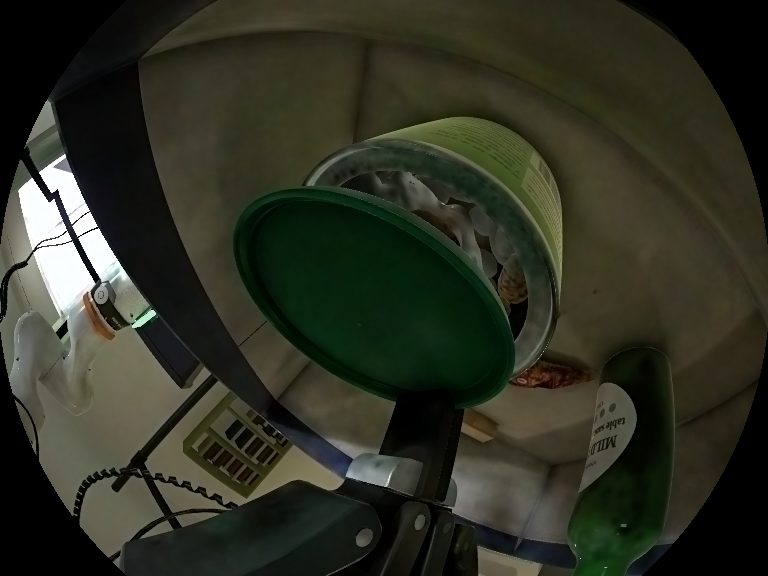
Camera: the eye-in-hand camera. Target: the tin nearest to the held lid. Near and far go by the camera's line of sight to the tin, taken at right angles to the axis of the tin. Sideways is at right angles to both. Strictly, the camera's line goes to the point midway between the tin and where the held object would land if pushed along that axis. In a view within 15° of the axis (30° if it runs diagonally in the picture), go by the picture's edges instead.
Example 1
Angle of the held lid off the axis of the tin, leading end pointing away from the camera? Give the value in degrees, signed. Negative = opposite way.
0.0

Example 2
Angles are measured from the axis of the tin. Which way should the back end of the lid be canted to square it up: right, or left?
It should be canted left.

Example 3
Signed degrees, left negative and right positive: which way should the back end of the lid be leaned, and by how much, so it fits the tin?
-8.2°

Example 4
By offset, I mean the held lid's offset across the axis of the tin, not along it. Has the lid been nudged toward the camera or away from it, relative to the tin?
Away from it

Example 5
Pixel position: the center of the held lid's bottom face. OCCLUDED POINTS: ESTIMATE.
(361, 321)

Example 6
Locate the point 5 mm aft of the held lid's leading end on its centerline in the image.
(352, 334)

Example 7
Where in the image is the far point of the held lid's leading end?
(332, 358)

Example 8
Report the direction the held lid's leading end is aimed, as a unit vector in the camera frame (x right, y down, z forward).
[0.42, -0.68, 0.60]

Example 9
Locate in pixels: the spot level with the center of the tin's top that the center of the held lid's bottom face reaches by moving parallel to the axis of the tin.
(379, 300)

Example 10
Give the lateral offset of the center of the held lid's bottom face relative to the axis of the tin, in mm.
8.9 mm
